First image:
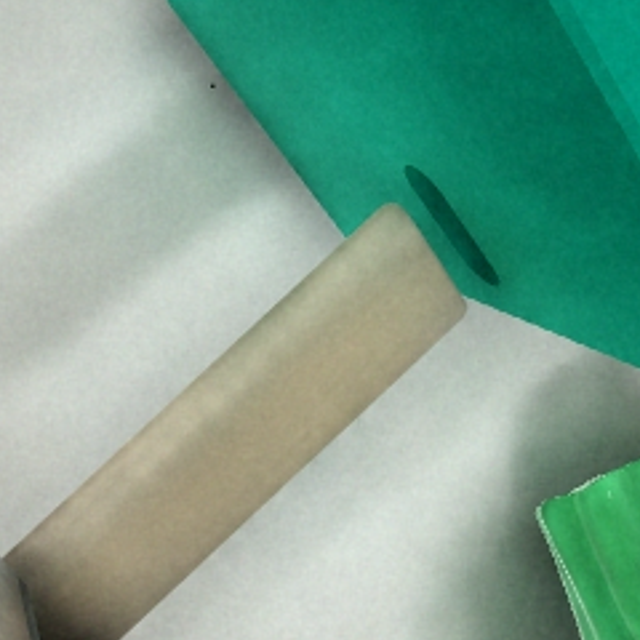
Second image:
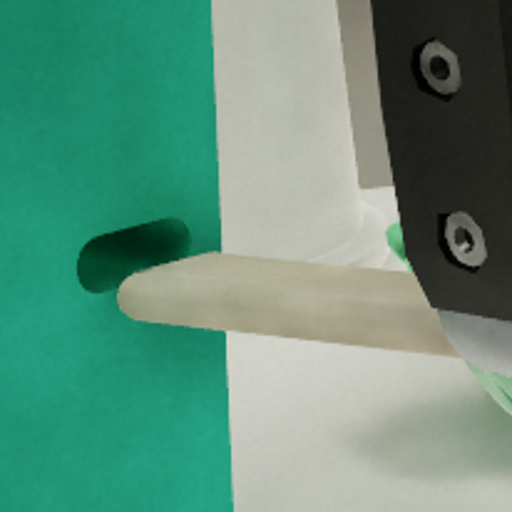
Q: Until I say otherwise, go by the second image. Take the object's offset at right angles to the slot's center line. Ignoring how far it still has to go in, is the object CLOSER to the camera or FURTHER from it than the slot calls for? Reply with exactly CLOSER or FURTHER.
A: FURTHER
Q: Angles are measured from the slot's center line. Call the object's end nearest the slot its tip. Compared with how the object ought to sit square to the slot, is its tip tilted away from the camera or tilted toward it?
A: Away from the camera
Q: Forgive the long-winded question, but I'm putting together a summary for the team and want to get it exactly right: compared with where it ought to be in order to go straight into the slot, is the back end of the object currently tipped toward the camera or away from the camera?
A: Toward
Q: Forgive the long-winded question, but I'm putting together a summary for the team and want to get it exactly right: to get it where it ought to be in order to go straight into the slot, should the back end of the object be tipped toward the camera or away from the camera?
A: Away
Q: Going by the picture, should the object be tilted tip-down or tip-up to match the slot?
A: tip-up
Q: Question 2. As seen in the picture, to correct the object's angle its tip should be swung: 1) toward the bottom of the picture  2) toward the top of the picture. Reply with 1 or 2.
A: 2
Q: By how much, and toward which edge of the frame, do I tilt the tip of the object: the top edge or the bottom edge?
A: 5° toward the top edge
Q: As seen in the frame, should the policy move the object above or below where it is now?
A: Above
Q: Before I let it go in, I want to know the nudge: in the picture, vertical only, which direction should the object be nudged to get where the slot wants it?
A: Up
